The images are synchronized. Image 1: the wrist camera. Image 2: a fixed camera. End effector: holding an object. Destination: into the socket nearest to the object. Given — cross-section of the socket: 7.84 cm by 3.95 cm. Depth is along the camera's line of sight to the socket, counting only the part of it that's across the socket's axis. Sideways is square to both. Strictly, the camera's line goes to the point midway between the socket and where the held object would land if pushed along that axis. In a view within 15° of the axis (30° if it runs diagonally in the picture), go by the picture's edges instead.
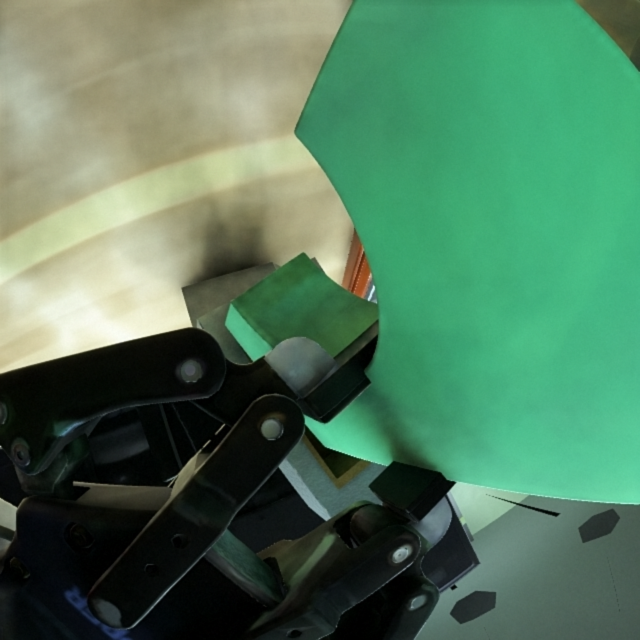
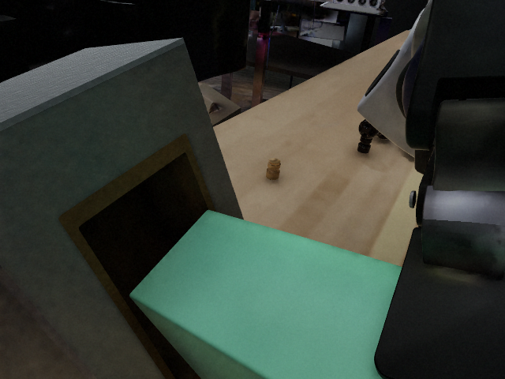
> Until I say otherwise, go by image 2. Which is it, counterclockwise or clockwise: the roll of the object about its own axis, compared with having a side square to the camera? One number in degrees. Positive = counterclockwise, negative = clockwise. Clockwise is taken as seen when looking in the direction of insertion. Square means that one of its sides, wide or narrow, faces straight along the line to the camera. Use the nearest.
-17
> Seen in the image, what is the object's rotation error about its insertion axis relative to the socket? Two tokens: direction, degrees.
anticlockwise 6
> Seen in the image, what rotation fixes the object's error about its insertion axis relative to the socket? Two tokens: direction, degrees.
clockwise 6
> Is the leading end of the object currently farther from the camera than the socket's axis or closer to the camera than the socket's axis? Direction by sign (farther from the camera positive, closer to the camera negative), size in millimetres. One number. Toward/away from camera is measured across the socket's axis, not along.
18
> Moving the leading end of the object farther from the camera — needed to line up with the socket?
No
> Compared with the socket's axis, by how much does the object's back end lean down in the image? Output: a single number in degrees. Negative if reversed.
-1
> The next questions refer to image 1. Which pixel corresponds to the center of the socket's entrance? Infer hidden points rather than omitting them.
[324, 395]
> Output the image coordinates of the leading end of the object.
[302, 364]
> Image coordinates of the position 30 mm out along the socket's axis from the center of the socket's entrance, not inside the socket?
[351, 392]
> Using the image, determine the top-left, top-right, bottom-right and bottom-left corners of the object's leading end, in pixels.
[223, 324], [282, 282], [374, 398], [325, 447]
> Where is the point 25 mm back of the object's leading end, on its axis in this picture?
[320, 356]
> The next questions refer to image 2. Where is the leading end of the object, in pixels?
[214, 314]
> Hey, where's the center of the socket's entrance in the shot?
[184, 279]
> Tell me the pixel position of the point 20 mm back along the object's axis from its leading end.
[257, 337]
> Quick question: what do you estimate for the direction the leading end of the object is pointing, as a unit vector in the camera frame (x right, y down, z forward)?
[-0.77, -0.18, 0.61]
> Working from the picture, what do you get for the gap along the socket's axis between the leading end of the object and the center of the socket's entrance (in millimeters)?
4
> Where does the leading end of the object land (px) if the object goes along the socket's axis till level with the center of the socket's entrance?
[206, 309]
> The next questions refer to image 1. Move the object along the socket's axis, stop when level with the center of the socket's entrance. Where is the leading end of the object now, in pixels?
[300, 365]
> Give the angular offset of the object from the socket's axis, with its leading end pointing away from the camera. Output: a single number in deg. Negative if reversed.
1
